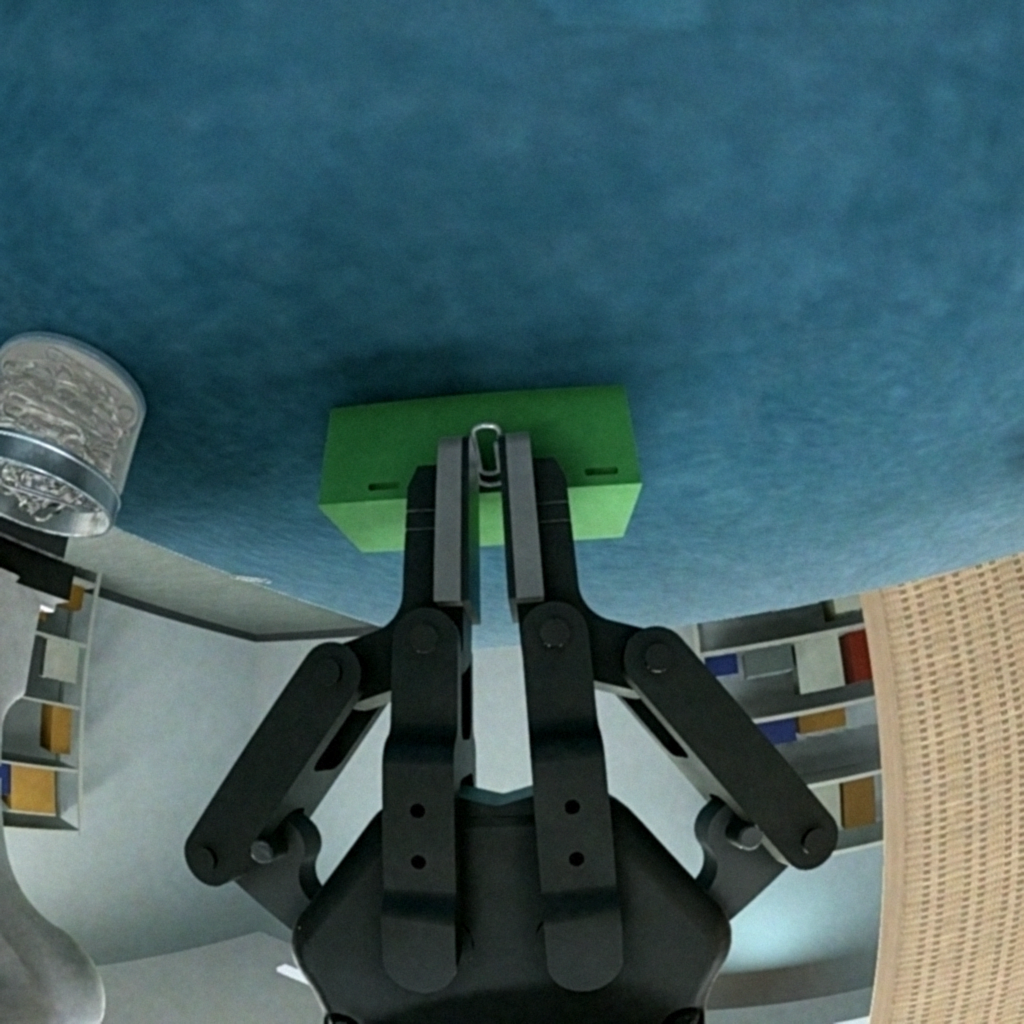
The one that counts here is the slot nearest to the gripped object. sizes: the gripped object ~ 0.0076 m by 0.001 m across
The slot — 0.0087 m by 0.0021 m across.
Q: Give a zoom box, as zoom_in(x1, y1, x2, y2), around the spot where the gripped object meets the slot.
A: zoom_in(450, 420, 550, 520)
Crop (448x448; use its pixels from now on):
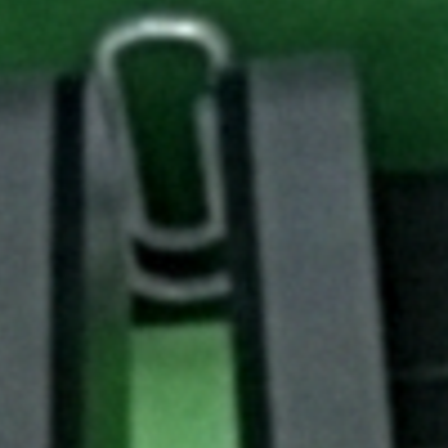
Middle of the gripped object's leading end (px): [190, 293]
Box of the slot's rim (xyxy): [108, 239, 259, 282]
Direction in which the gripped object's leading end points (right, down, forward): [0.04, 0.40, 0.92]
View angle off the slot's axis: 28 degrees

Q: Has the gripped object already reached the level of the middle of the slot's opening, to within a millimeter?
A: Yes
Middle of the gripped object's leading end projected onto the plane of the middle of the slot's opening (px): [190, 294]
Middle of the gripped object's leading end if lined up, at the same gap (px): [182, 260]

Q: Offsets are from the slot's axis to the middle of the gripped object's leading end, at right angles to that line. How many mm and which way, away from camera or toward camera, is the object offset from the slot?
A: 2.2 mm toward the camera.
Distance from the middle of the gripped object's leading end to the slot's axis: 2.2 mm
